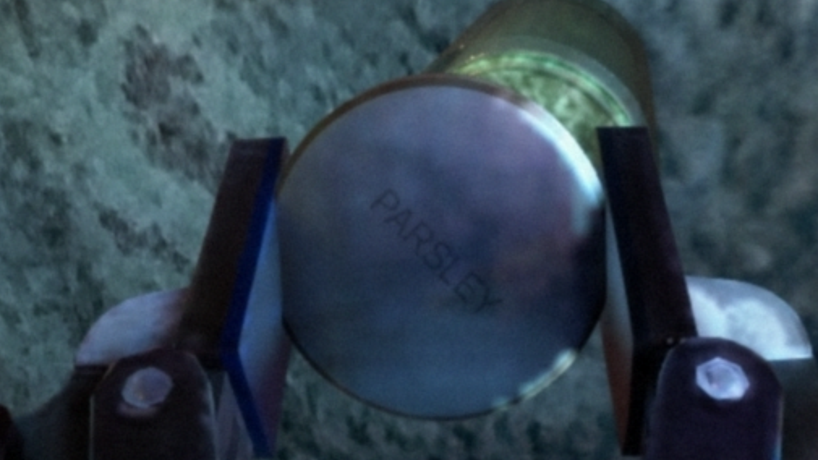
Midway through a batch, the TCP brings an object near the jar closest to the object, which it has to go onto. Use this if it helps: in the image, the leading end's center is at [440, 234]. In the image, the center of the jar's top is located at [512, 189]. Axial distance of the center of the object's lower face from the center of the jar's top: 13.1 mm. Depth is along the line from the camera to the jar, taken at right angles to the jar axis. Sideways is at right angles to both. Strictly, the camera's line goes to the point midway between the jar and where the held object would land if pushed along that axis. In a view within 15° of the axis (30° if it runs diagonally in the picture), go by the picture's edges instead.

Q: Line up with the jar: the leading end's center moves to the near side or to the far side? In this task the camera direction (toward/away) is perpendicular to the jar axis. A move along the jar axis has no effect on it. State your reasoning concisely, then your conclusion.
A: Leading end at [440, 234], jar at [512, 189]
Gap along the axis ≈ 13.1 mm
Pushed straight on, it lands at [455, 204]
Its miss has a component of 36.5 px to the far side
Scale that way ≈ 6.31 px/mm
Offset = 36.5 / 6.31 = 5.8 mm
Answer: near side

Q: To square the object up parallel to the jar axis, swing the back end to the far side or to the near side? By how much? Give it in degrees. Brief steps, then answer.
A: Leading end at [440, 234]
10 mm back along its center line: [437, 249]
If it were straight, that would be at [427, 261]
The difference has a component of 14.5 px to the near side
At about 7.15 px/mm, that's 14.5 / 7.15 = 2.0 mm
Its back end leans asin(2.0 / 10) = 12° that way, so its leading end points to the far side
Answer: 12 deg to the far side

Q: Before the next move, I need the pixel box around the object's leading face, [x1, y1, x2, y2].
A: [281, 73, 602, 389]

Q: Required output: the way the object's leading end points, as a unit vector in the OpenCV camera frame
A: [0.05, -0.11, 0.99]

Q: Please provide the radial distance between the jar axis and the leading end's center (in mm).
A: 9.0
